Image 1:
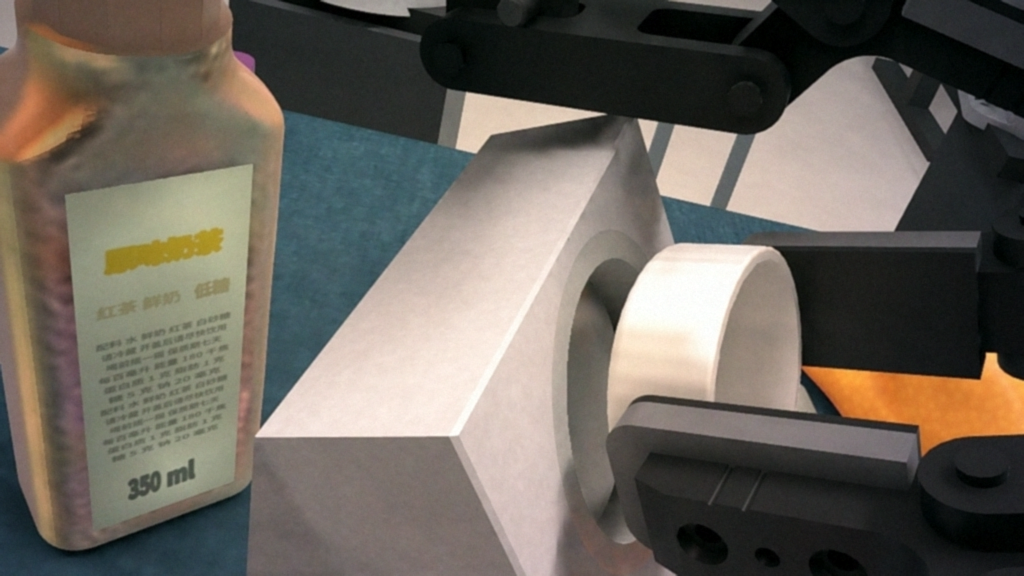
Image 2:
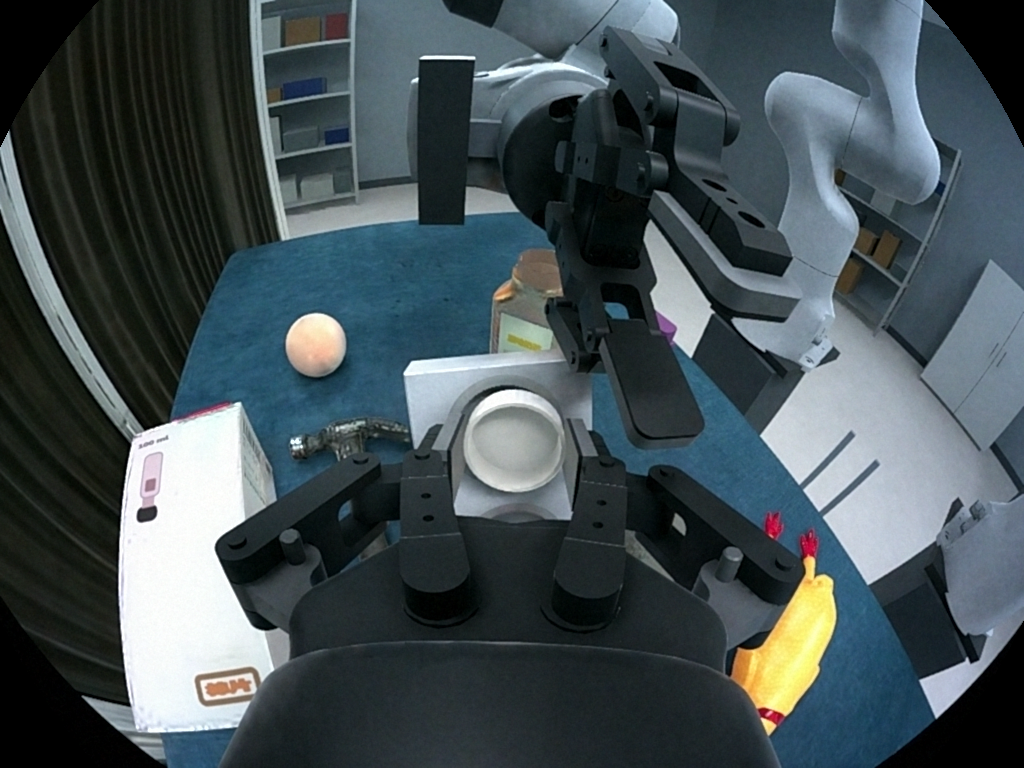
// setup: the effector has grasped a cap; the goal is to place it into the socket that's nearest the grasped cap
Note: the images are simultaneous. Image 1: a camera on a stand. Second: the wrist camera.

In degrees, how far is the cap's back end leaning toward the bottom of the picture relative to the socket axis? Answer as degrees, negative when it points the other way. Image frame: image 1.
9
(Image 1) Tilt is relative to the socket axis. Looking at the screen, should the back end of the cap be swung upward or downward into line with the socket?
upward
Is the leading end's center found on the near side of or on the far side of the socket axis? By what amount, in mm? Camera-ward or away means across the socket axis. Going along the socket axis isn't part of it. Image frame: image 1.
1 mm to the far side
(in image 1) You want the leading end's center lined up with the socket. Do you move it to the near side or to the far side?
Near side
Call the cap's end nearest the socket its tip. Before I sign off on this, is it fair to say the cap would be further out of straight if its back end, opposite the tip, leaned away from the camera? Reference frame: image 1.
No
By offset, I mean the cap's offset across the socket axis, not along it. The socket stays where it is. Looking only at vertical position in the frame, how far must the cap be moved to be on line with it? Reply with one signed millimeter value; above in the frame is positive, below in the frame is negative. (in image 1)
-4 mm
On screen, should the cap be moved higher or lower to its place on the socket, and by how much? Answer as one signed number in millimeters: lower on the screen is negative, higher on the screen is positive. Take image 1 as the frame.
-4 mm
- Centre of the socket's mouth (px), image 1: (626, 398)
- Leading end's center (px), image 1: (663, 371)
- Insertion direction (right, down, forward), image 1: [-0.88, 0.08, 0.47]
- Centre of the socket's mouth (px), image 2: (506, 433)
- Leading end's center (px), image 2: (515, 432)
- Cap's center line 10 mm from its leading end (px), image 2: (514, 443)
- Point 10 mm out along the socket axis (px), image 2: (508, 442)
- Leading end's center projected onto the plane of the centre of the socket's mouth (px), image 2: (513, 428)
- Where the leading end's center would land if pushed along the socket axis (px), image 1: (628, 372)
